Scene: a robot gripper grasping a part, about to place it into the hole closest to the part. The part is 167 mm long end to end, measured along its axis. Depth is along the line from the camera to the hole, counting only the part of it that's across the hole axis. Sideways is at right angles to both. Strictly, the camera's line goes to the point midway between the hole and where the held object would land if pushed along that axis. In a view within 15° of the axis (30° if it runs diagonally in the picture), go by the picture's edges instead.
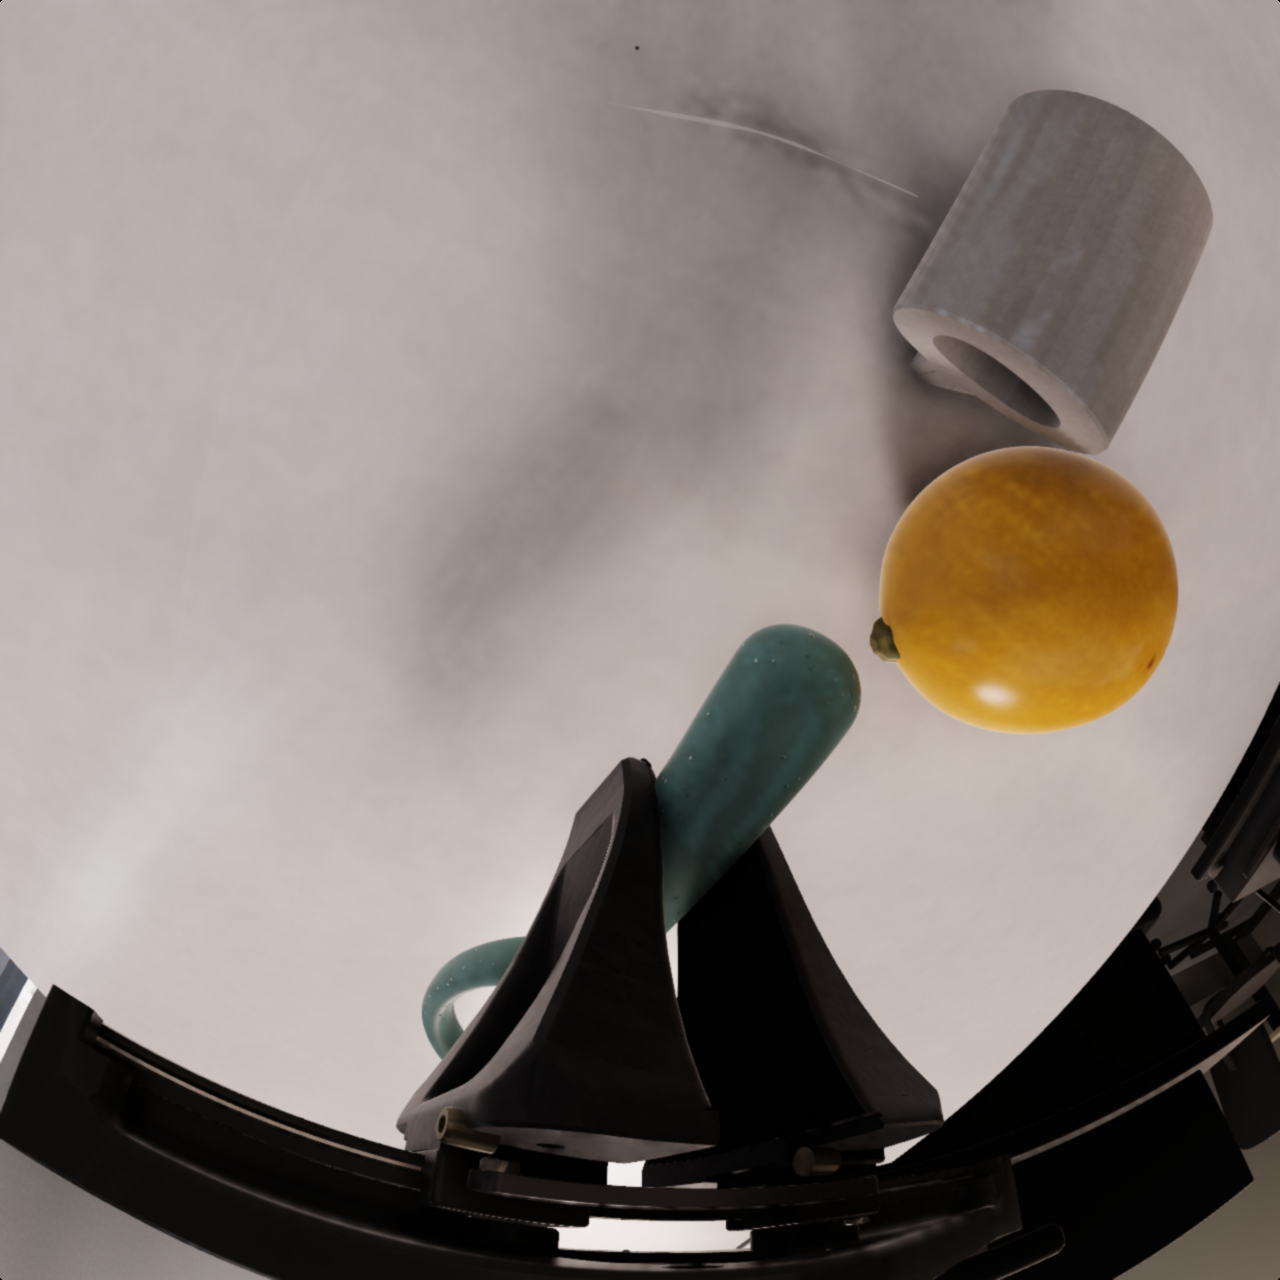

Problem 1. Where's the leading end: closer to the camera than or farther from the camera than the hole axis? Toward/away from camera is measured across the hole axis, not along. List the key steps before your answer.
Leading end at [830, 640], hole at [998, 382]
Gap along the axis ≈ 51.5 mm
Pushed straight in, it lands at [998, 376]
Its miss has a component of 4.5 px closer to the camera
Scale that way ≈ 1.46 px/mm
Offset = 4.5 / 1.46 = 3.1 mm
Final answer: Closer

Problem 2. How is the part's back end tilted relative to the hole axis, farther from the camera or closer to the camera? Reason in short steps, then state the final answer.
Leading end at [830, 640]
30 mm back along its center line: [729, 772]
If it were straight, that would be at [736, 769]
The difference has a component of 6.7 px closer to the camera
At about 2.65 px/mm, that's 6.7 / 2.65 = 2.5 mm
Its back end leans asin(2.5 / 30) = 5° that way, so its leading end points farther from the camera
Final answer: Closer

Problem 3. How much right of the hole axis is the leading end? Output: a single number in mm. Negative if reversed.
-0.5

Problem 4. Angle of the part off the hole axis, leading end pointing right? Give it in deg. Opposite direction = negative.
1

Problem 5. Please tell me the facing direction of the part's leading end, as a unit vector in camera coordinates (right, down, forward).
[0.51, -0.79, -0.33]

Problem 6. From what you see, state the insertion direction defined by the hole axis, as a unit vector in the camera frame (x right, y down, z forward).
[0.46, -0.79, -0.40]

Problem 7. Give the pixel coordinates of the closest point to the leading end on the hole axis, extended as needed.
[835, 638]
